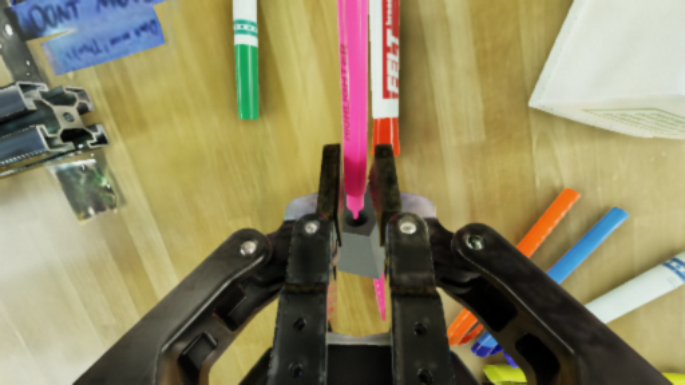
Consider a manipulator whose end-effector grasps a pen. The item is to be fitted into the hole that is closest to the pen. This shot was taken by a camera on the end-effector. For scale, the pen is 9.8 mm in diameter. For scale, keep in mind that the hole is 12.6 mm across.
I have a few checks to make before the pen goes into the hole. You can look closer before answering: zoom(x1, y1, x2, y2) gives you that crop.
zoom(290, 140, 430, 280)
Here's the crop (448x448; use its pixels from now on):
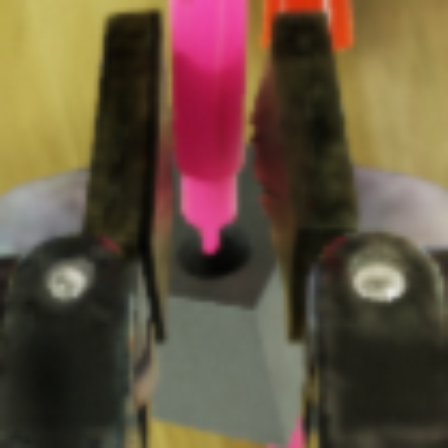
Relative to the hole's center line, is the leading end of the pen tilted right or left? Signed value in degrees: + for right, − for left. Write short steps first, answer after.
Leading end at [210, 250]
30 mm back along its center line: [207, 103]
If it were straight, that would be at [168, 90]
The difference has a component of 34.3 px right
At about 7.35 px/mm, that's 34.3 / 7.35 = 4.7 mm
Its tail end leans asin(4.7 / 30) = 9° that way, so its leading end points left
=> -9
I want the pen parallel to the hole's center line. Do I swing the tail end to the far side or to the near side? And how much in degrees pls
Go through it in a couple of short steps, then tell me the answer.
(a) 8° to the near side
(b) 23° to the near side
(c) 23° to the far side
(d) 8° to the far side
If it were straight, the pen would be seen about 49° from end-on
It's seen about 41° from end-on
Its tail end leans 49 - 41 = 8° to the near side, so its leading end points to the far side
=> d
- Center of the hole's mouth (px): [215, 251]
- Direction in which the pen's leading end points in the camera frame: [0.04, 0.72, 0.69]
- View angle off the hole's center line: 49°
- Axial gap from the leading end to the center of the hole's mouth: 2.3 mm
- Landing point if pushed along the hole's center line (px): [212, 261]
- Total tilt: 13°
